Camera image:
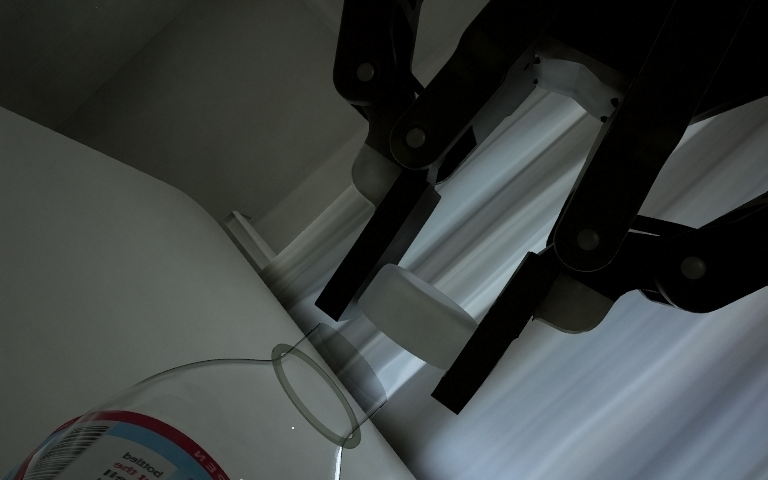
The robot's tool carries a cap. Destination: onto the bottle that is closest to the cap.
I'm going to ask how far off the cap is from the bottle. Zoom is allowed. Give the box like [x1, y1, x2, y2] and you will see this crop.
[300, 230, 520, 450]
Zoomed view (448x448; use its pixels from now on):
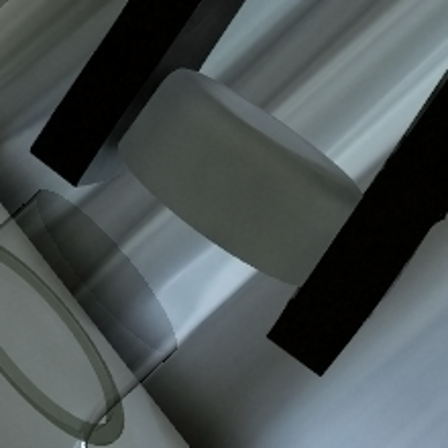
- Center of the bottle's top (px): (107, 268)
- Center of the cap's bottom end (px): (215, 210)
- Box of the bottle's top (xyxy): [36, 188, 176, 352]
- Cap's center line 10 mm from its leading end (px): (264, 140)
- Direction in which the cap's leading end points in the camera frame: [-0.56, 0.82, 0.08]
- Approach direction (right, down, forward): [-0.74, 0.67, 0.03]
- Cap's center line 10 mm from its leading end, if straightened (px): (279, 153)
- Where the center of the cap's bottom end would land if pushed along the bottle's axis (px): (142, 276)
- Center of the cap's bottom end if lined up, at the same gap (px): (187, 196)
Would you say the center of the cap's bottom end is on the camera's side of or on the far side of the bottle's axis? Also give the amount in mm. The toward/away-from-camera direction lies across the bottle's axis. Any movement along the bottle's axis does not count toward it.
10.5 mm to the far side
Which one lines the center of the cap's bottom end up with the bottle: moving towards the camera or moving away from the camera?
Towards
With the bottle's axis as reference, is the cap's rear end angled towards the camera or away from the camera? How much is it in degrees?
5 deg towards
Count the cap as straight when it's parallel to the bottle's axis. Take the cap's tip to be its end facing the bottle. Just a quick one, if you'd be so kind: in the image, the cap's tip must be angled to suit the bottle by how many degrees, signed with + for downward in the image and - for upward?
-13°
